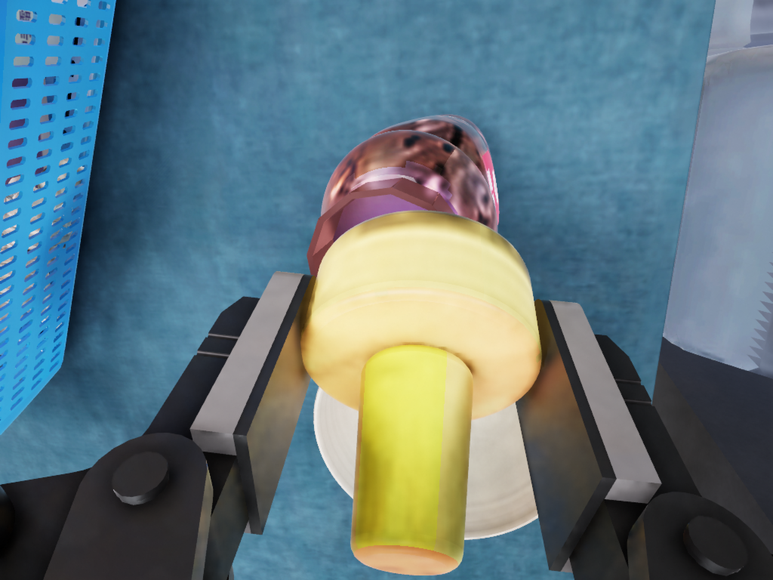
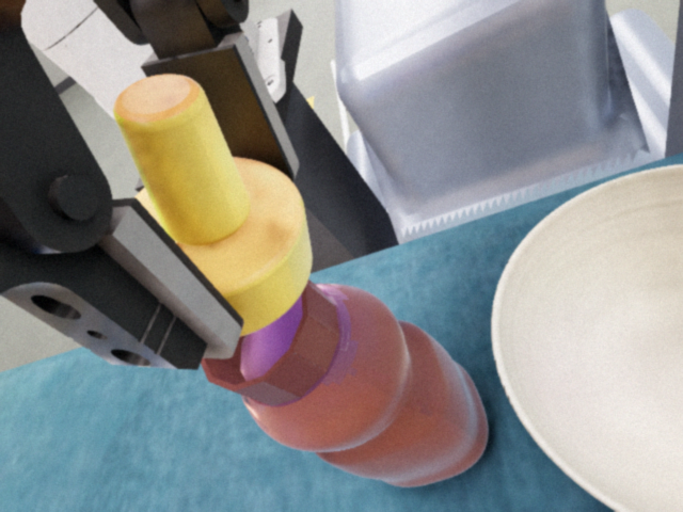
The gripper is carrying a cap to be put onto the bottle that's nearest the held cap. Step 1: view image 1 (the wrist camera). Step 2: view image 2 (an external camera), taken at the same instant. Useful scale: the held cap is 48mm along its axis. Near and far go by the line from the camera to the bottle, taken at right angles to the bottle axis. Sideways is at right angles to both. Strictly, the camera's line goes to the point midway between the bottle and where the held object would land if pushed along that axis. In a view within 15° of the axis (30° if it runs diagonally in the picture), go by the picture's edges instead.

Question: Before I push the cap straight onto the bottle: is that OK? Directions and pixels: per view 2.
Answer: Not yet. Swing the cap's back end 18.3° down in the image and 19.6° away from the camera, pivoting on its leading end. Move the cap 8.4 mm down in the image and 5.3 mm towards the camera. Then guide it straight on.
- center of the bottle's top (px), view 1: x=382, y=267
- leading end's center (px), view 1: x=422, y=289
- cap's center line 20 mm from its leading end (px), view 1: x=416, y=376
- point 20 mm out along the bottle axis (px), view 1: x=361, y=302
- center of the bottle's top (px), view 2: x=249, y=320
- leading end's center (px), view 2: x=231, y=268
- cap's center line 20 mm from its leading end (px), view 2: x=207, y=213
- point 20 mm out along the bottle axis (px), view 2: x=191, y=286
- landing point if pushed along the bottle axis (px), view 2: x=256, y=285
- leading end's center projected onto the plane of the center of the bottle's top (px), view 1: x=427, y=272
